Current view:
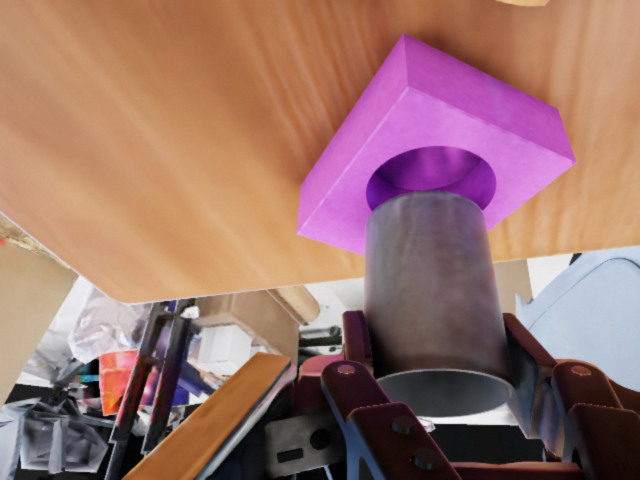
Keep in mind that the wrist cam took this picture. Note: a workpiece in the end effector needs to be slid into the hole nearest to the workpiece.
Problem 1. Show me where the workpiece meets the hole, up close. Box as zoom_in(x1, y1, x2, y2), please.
zoom_in(280, 100, 630, 450)
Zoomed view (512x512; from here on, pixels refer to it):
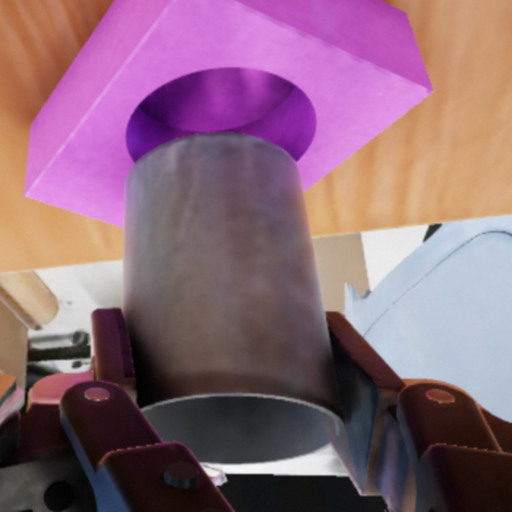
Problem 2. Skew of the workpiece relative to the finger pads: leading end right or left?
right
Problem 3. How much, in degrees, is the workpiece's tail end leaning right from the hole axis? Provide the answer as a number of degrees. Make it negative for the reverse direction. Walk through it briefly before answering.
Leading end at [210, 187]
50 mm back along its center line: [225, 378]
If it were straight, that would be at [227, 377]
The difference has a component of 2.4 px left
At about 4.88 px/mm, that's 2.4 / 4.88 = 0.5 mm
Its tail end leans asin(0.5 / 50) = 1° that way, so its leading end points right
Answer: -1
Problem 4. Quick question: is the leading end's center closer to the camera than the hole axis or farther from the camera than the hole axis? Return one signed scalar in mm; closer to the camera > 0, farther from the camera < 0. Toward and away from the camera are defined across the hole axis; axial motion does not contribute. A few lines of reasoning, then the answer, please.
Leading end at [210, 187], hole at [219, 136]
Gap along the axis ≈ 4.7 mm
Pushed straight in, it lands at [209, 172]
Its miss has a component of 35.0 px farther from the camera
Scale that way ≈ 2.6 px/mm
Offset = 35.0 / 2.6 = 13.5 mm
Answer: -13.5
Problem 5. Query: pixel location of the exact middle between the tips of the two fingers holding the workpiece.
[212, 346]
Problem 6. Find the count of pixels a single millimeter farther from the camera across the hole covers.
2.8
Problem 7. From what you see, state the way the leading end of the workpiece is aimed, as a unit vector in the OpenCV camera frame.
[0.06, -0.82, 0.57]
